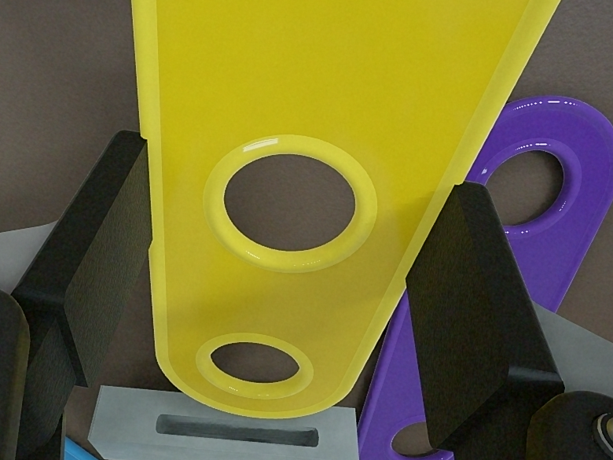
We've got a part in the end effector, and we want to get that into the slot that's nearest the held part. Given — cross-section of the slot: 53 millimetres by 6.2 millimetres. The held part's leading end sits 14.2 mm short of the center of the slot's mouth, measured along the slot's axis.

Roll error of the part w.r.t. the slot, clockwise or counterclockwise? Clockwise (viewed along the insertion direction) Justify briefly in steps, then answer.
Across its leading end, its midline runs from [216, 405] to [272, 415]
Matched to the slot, that would run from [216, 408] to [272, 413]
So it's rolled about 5° clockwise
Answer: clockwise
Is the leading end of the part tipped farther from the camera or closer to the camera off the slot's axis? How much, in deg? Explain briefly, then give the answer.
Leading end at [244, 410]
50 mm back along its center line: [266, 306]
If it were straight, that would be at [262, 340]
The difference has a component of 35.0 px farther from the camera
At about 4.11 px/mm, that's 35.0 / 4.11 = 8.5 mm
Its tail end leans asin(8.5 / 50) = 10° that way, so its leading end points closer to the camera
Answer: closer, 10 degrees
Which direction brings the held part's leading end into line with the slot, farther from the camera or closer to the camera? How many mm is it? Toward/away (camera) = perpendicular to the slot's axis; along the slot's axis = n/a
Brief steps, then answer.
Leading end at [244, 410], slot at [237, 430]
Gap along the axis ≈ 14.2 mm
Pushed straight in, it lands at [241, 423]
Its miss has a component of 7.5 px farther from the camera
Scale that way ≈ 3.16 px/mm
Offset = 7.5 / 3.16 = 2.4 mm
Answer: closer, 2.4 mm
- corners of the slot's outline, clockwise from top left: [157, 413], [318, 427], [319, 447], [154, 433]
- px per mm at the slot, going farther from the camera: 3.2
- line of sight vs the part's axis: 27 degrees
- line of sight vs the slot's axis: 15 degrees
